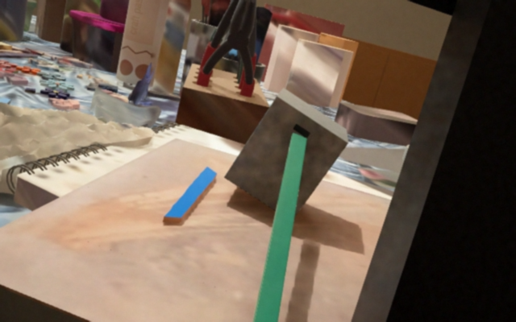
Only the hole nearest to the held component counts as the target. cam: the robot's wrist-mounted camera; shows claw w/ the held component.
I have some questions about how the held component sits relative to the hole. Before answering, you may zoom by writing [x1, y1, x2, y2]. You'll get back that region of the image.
[260, 80, 360, 180]
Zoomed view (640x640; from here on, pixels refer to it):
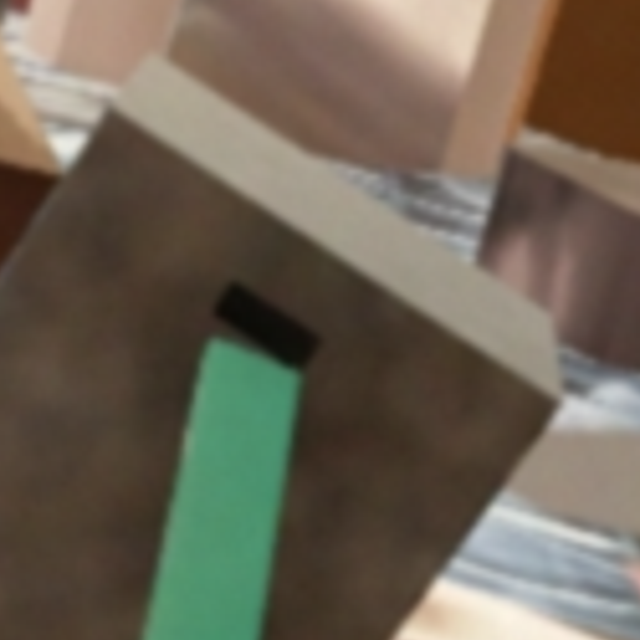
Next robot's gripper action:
Tilt the held component's back end 11° toward the top of the picture, pivoting on its leading end. Twist it 11° clockwise, as seen from its back end. Shift the held component 1 mm right and 2 mm toward the top of the picture. Then push it straight in.
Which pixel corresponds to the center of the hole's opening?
(267, 326)
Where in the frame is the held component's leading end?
(252, 364)
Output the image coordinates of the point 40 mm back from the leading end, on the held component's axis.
(216, 555)
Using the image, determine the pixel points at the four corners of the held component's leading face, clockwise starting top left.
(211, 334), (303, 369), (292, 393), (201, 358)
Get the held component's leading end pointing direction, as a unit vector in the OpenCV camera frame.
[0.14, -0.43, 0.89]
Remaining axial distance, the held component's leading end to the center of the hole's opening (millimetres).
Can't tell exactly from nearly end-on: probably 0 to 24 mm. A look from the side would help.
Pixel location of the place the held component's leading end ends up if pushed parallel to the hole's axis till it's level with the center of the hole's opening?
(256, 350)
